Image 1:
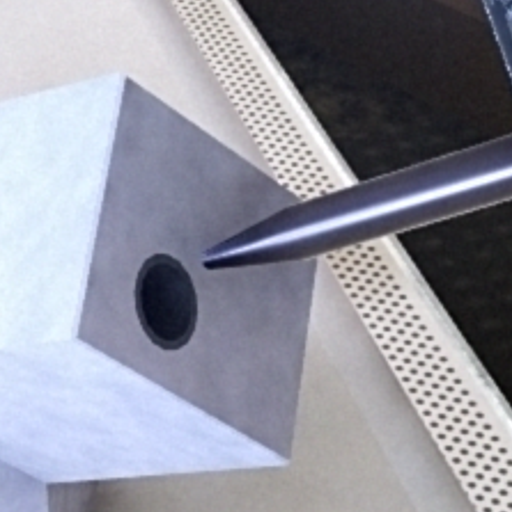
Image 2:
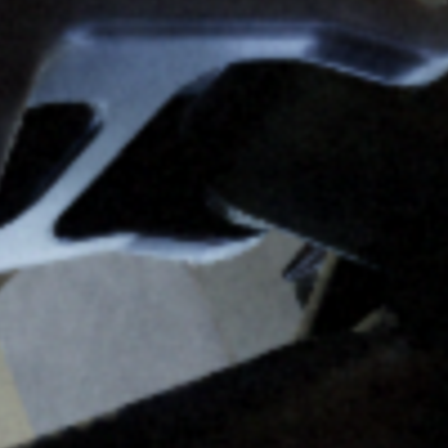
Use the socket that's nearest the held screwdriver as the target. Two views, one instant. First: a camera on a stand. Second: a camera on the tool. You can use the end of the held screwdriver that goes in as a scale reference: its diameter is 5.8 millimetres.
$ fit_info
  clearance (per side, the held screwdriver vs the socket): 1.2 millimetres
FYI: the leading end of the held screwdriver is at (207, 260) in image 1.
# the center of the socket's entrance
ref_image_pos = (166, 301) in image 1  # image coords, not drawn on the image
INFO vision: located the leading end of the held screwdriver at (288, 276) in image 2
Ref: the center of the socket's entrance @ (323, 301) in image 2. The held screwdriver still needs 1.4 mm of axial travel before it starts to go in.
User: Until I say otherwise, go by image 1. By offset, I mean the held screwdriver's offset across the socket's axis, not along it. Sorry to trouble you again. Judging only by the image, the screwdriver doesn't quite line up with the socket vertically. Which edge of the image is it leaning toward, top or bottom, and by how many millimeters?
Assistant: Top, 3.6 mm

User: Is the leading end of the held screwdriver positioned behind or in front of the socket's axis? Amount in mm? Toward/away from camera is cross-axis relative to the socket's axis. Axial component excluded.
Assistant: Behind, 6.2 mm

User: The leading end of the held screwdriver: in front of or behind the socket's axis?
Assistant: Behind

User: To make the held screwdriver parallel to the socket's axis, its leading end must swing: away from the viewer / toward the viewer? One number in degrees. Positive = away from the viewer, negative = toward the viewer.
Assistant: 1

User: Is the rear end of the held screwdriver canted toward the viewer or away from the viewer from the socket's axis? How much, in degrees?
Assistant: Away, 1 degree

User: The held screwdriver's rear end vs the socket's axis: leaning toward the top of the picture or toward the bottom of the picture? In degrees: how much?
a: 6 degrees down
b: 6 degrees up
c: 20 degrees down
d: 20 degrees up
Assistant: b
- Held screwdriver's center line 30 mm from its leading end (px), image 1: (447, 187)
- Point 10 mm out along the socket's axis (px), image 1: (242, 290)
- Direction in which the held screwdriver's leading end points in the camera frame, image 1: [-0.69, 0.29, 0.66]
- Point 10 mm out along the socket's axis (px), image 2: (372, 261)
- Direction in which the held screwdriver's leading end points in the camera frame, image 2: [-0.61, 0.61, 0.51]
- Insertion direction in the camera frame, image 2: [-0.66, 0.63, 0.41]
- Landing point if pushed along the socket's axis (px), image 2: (281, 281)
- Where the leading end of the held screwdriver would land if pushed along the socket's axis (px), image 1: (197, 262)
